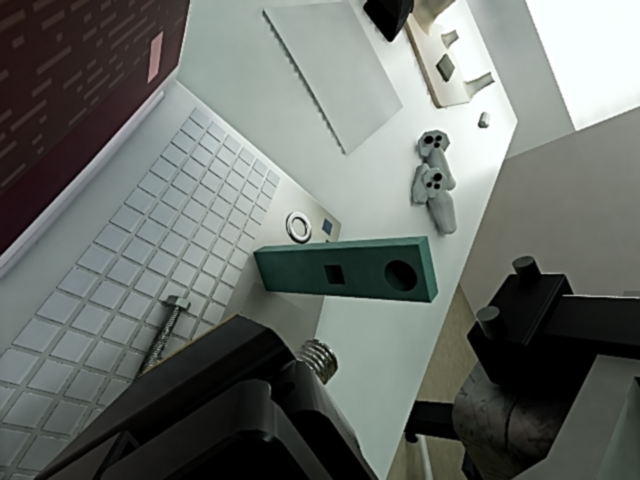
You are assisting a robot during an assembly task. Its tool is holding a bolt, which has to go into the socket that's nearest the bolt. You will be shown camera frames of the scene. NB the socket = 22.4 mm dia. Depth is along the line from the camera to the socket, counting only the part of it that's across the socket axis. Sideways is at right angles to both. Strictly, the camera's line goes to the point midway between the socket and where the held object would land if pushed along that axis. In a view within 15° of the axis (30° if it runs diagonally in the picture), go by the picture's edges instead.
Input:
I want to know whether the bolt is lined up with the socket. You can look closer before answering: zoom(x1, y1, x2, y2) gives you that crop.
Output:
zoom(290, 220, 480, 410)
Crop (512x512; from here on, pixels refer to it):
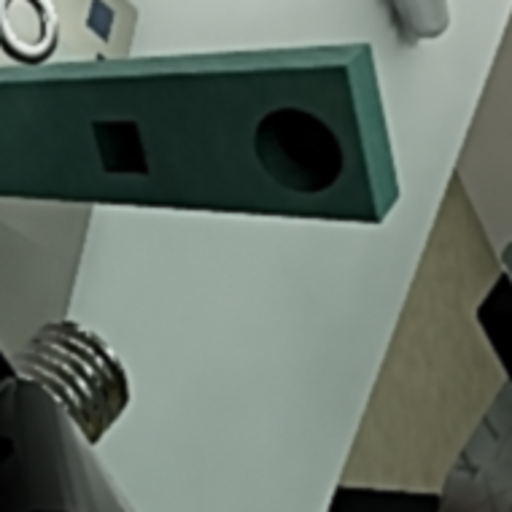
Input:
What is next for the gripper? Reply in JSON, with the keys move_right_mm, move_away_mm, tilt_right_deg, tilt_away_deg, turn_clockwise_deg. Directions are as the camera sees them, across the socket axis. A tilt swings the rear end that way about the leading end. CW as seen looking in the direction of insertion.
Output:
{"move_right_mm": 0.5, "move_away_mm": 0.1, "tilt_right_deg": -1, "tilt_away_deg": -5, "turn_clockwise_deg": 0}
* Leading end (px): (88, 362)
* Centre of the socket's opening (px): (296, 151)
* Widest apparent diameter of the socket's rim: 95 px
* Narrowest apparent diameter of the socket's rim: 75 px
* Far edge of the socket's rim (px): (271, 177)
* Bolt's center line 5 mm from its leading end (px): (70, 382)
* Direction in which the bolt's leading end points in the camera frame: [0.61, -0.41, 0.68]
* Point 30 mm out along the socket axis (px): (240, 209)
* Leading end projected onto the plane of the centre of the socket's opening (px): (295, 149)
